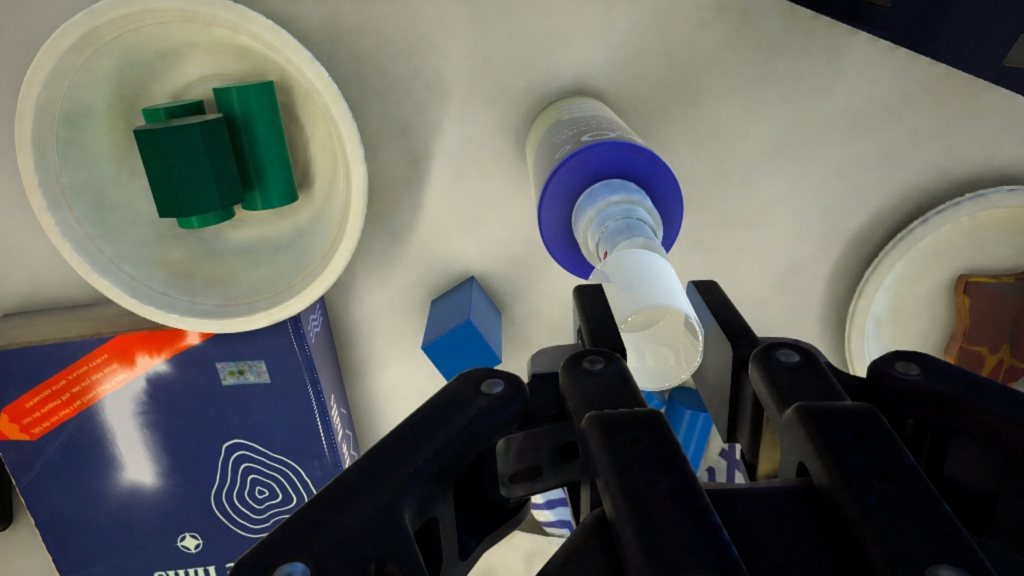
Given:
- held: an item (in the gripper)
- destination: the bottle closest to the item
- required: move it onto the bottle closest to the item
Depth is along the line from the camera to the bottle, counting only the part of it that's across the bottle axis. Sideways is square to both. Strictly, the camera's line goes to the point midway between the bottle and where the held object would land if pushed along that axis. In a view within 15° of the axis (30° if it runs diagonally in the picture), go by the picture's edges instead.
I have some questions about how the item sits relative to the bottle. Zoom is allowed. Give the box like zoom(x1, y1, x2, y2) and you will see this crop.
zoom(540, 180, 750, 390)
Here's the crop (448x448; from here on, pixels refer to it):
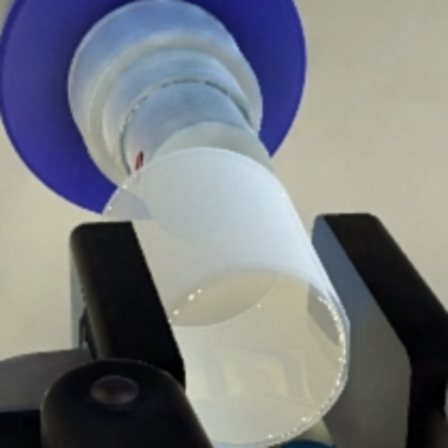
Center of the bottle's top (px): [209, 184]
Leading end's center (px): [196, 242]
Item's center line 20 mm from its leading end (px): [228, 313]
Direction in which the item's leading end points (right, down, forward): [-0.02, -0.39, 0.92]

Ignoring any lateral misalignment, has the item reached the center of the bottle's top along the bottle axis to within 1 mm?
No
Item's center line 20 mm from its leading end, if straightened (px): [226, 311]
